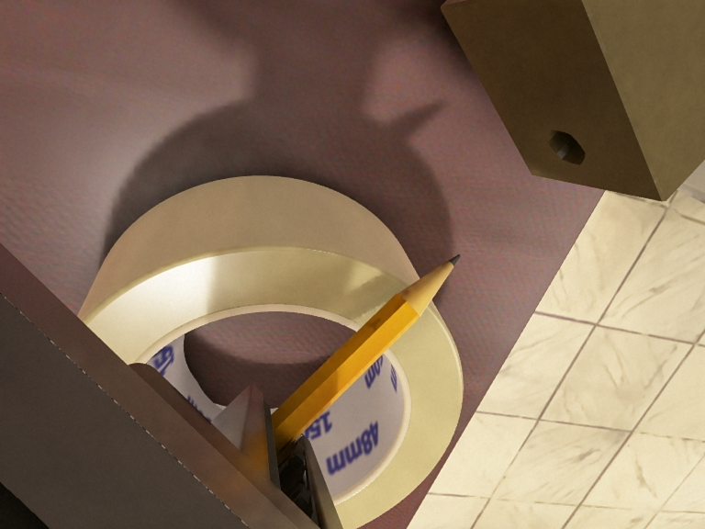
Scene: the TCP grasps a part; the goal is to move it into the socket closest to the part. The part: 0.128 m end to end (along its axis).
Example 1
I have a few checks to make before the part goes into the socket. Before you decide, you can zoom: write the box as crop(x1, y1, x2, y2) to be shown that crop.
crop(320, 40, 650, 370)
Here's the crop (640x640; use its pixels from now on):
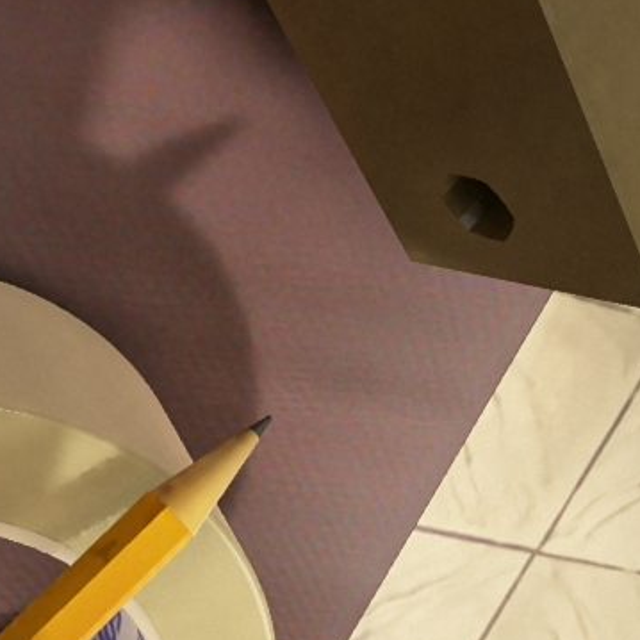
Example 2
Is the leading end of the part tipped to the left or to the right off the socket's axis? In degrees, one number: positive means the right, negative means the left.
1
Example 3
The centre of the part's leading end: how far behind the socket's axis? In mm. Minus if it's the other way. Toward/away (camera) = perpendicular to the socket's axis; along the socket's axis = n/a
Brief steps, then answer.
Leading end at (270, 416), socket at (476, 207)
Gap along the axis ≈ 34.8 mm
Pushed straight in, it lands at (463, 219)
Its miss has a component of 17.7 px away from the viewer
Scale that way ≈ 4.35 px/mm
Offset = 17.7 / 4.35 = 4.1 mm
Final answer: 4.1
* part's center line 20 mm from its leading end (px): (152, 532)
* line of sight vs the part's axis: 75°
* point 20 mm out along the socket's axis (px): (363, 323)
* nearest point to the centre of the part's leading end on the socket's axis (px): (277, 411)
